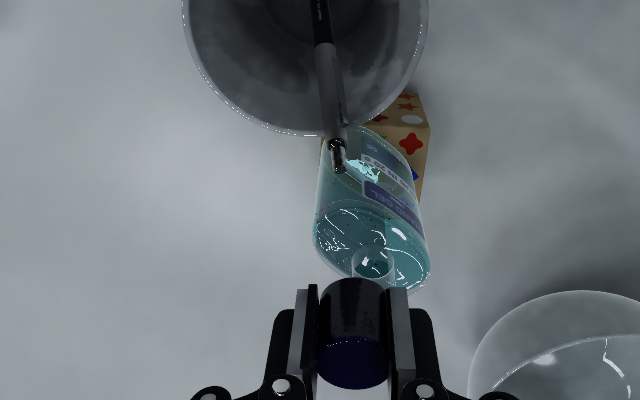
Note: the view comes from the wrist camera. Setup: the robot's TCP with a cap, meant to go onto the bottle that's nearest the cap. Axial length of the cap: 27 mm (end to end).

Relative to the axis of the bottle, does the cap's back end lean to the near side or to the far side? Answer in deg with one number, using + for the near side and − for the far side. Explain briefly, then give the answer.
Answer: If it were straight, the cap would be seen about 39° from end-on
It's seen about 45° from end-on
Its back end leans 45 - 39 = 6° to the far side, so its leading end points to the near side
Answer: -6
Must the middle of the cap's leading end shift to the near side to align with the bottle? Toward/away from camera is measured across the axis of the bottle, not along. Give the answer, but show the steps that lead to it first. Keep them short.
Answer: Leading end at [354, 302], bottle at [372, 261]
Gap along the axis ≈ 19.1 mm
Pushed straight on, it lands at [354, 269]
Its miss has a component of 7.4 px to the far side
Scale that way ≈ 2.24 px/mm
Offset = 7.4 / 2.24 = 3.3 mm
Answer: Yes
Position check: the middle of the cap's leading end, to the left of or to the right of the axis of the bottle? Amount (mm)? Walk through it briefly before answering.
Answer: Leading end at [354, 302], bottle at [372, 261]
Gap along the axis ≈ 19.1 mm
Pushed straight on, it lands at [354, 269]
Its miss has a component of 17.7 px left
Scale that way ≈ 2.73 px/mm
Offset = 17.7 / 2.73 = 6.5 mm
Answer: Left, 6.5 mm
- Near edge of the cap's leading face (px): [353, 276]
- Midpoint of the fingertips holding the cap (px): [354, 309]
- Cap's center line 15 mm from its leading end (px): [354, 336]
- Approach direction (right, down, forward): [0.05, -0.48, 0.88]
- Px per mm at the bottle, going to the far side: 2.3
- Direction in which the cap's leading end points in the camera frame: [0.06, -0.57, 0.82]
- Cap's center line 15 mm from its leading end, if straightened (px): [354, 332]
